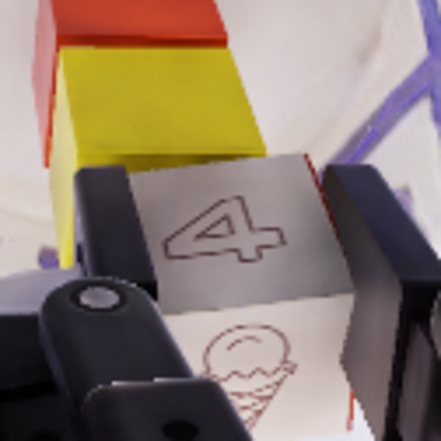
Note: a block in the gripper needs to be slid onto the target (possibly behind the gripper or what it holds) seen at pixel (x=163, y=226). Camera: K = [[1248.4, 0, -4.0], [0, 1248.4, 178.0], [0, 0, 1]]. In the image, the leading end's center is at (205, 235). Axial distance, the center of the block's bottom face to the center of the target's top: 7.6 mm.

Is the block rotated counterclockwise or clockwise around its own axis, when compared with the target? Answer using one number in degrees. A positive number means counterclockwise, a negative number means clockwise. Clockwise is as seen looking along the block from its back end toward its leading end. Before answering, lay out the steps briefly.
Across its leading end, its midline runs from (107, 247) to (304, 222)
Matched to the target, that would run from (107, 236) to (303, 234)
So it's rolled about 9° counterclockwise
Answer: +9
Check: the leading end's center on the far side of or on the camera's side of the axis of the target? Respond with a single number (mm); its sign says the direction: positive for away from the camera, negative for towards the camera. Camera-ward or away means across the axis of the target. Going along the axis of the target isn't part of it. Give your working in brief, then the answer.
Leading end at (205, 235), target at (163, 226)
Gap along the axis ≈ 7.6 mm
Pushed straight on, it lands at (196, 202)
Its miss has a component of 16.0 px towards the camera
Scale that way ≈ 4.76 px/mm
Offset = 16.0 / 4.76 = 3.4 mm
Answer: -3.4
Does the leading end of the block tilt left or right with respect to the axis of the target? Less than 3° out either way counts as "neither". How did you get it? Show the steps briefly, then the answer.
Leading end at (205, 235)
20 mm back along its center line: (231, 332)
If it were straight, that would be at (232, 333)
The difference has a component of 0.9 px left
At about 7.4 px/mm, that's 0.9 / 7.4 = 0.1 mm
Its back end leans asin(0.1 / 20) = 0° that way
Answer: neither
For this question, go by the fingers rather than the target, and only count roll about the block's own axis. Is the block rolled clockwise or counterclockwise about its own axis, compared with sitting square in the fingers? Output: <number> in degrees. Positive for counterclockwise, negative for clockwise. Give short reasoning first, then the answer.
Across its leading end, its midline runs from (107, 247) to (304, 222)
Square in the fingers, that would run from (107, 238) to (303, 232)
So it's rolled about 7° counterclockwise
Answer: +7
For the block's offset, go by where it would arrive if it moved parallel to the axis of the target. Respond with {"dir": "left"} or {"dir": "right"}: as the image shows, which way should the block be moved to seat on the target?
{"dir": "left"}
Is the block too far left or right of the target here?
right
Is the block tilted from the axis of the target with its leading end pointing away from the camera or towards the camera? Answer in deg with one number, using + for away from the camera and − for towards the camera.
+1
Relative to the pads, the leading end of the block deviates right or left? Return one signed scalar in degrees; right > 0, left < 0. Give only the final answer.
-2
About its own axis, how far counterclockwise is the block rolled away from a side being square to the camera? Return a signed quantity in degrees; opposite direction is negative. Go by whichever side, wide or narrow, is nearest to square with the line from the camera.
-10
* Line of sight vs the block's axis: 43°
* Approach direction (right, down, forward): [-0.05, -0.63, 0.77]
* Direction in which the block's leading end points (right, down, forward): [-0.04, -0.63, 0.78]
